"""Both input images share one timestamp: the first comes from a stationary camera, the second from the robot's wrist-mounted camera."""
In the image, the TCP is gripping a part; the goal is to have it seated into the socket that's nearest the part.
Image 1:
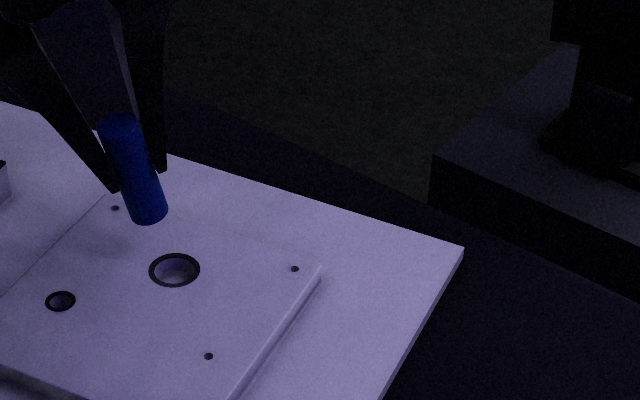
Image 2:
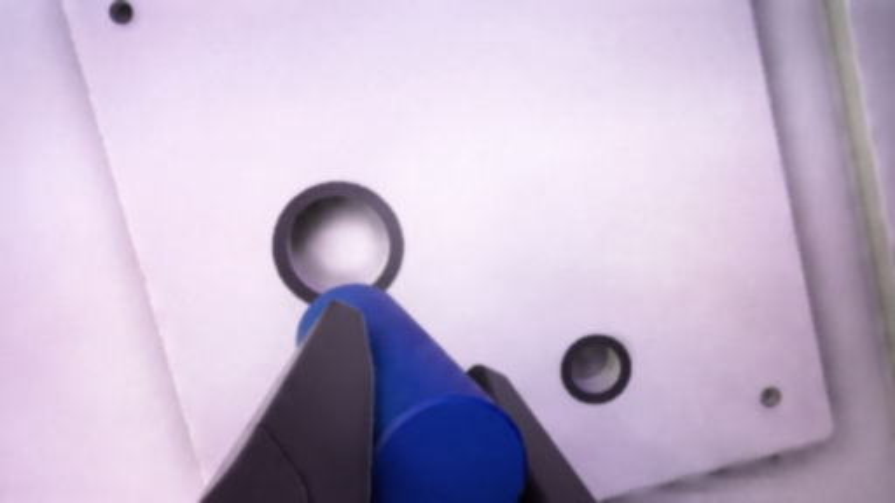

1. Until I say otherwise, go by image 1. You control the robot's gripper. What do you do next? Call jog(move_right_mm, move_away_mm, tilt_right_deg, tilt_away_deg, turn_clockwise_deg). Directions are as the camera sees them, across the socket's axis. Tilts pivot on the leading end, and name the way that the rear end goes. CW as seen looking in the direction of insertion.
jog(8.4, -5.0, 11, 6, 0)
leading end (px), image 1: (149, 212)
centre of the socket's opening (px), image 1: (174, 269)
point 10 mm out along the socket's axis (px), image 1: (173, 252)
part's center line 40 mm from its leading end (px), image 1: (123, 142)
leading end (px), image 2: (352, 338)
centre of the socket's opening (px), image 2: (338, 246)
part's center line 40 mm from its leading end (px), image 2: (425, 442)
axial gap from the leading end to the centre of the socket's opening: 28 mm
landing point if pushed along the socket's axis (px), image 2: (356, 301)
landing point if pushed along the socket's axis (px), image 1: (153, 263)
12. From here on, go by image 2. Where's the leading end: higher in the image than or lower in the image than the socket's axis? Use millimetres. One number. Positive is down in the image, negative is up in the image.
9
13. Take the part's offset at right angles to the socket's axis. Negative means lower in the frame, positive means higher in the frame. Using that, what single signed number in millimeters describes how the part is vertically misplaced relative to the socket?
-9 mm
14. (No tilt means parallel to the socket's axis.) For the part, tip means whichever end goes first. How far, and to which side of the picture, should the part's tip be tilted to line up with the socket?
12° to the right
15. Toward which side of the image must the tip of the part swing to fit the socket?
Right
